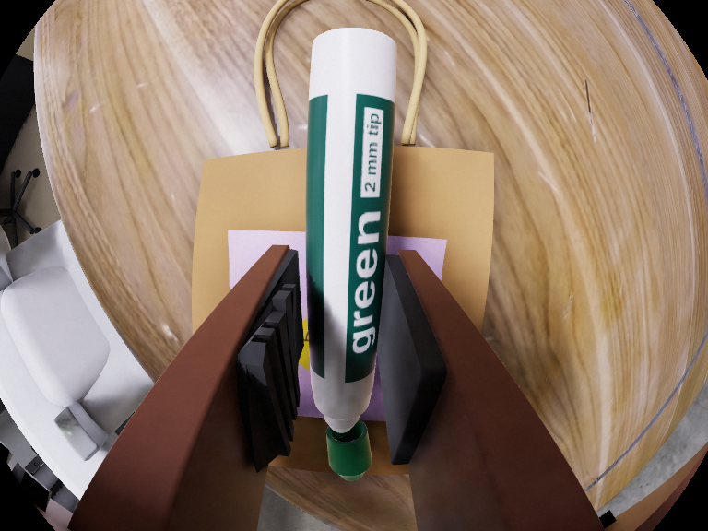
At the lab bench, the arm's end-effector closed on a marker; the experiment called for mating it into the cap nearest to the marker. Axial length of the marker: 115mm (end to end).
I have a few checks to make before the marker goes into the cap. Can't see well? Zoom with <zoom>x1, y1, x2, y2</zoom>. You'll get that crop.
<zoom>270, 350, 420, 500</zoom>
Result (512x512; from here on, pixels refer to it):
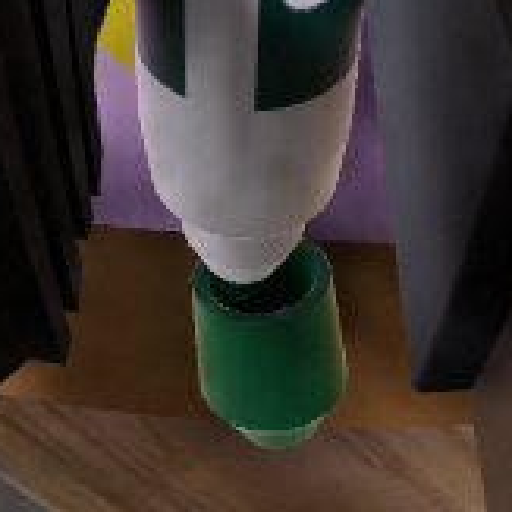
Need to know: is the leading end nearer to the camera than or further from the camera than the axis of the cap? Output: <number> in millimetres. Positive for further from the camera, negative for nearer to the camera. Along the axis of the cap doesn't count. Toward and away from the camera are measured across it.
-5.9
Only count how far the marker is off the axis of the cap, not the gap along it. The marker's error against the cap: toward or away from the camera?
Toward
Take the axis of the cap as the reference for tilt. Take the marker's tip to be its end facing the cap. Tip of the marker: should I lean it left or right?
Right.
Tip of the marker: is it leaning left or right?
Left.
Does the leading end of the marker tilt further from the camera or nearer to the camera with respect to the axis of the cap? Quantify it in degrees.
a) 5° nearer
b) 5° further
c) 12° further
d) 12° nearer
c
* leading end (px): [241, 293]
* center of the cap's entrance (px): [260, 273]
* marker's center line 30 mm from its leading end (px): [246, 99]
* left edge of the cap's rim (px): [205, 279]
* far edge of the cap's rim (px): [255, 239]
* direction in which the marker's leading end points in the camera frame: [-0.04, 0.94, 0.35]
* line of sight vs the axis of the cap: 46°
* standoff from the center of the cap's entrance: 2.8 mm
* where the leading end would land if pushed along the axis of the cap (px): [244, 311]
